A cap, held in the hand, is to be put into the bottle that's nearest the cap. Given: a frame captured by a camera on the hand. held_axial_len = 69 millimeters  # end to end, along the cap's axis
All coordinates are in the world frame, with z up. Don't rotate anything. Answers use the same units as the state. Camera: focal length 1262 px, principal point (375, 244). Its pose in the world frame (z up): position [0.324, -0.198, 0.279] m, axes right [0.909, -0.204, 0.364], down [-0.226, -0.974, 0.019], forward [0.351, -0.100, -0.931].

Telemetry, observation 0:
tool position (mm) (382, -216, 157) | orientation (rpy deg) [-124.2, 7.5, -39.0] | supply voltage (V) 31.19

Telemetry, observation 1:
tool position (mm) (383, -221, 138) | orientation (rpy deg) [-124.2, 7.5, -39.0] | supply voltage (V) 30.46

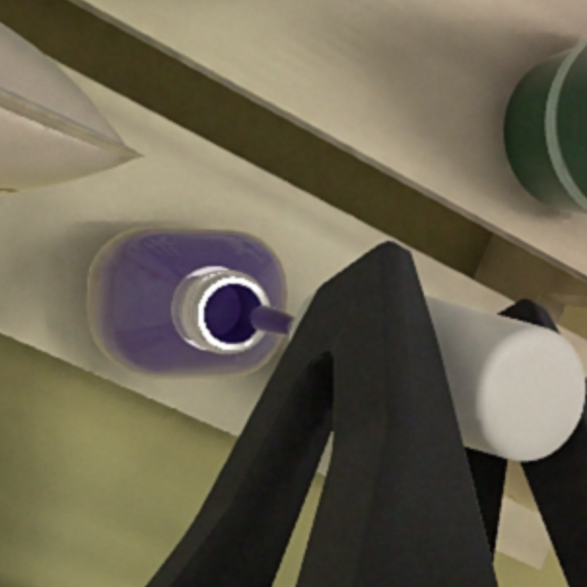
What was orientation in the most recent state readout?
[-124.2, 7.5, -39.0]
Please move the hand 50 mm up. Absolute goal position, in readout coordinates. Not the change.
(383, -221, 188)
